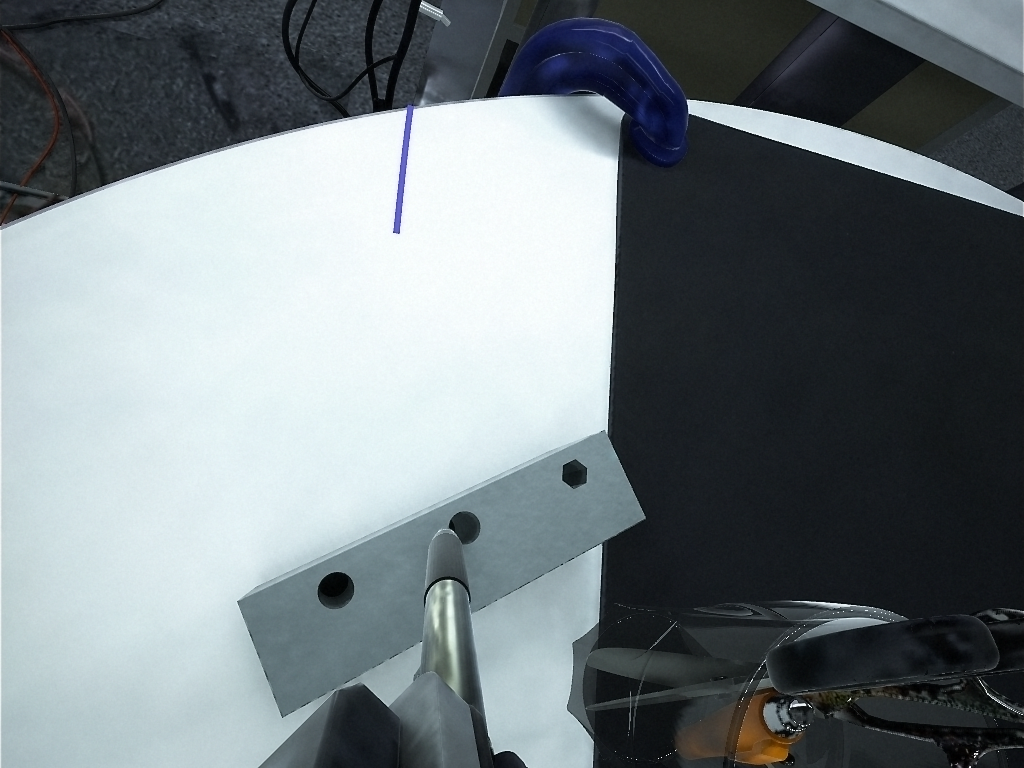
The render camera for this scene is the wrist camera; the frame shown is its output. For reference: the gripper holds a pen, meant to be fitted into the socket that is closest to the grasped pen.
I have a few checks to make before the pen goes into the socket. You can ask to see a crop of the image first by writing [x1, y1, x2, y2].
[370, 440, 520, 590]
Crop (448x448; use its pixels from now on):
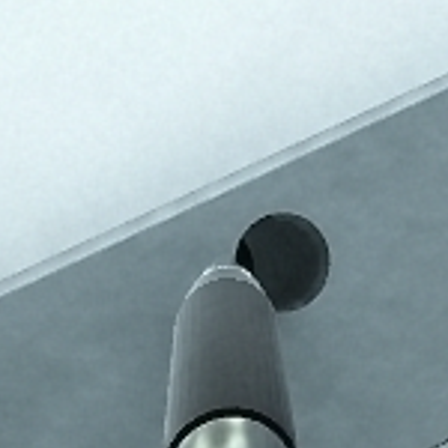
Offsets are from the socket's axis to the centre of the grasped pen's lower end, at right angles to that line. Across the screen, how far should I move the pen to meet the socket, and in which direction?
7 mm to the right
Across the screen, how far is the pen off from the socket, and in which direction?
7 mm to the left
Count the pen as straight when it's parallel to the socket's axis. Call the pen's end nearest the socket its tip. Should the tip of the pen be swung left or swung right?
It should be swung left.
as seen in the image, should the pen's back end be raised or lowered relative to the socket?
it should be raised.
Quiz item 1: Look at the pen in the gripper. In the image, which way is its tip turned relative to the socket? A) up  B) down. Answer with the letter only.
A
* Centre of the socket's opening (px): (282, 262)
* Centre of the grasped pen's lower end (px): (224, 265)
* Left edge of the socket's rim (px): (234, 262)
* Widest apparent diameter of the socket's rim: 101 px
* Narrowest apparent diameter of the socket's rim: 95 px
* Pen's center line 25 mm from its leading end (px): (226, 322)
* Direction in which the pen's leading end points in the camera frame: [-0.11, 0.04, 0.99]
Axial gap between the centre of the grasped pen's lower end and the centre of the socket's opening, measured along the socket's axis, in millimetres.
Unclear when looking along the axis: roughly 0 to 20 mm. A look from the side would help.
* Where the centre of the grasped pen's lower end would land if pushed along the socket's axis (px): (212, 266)
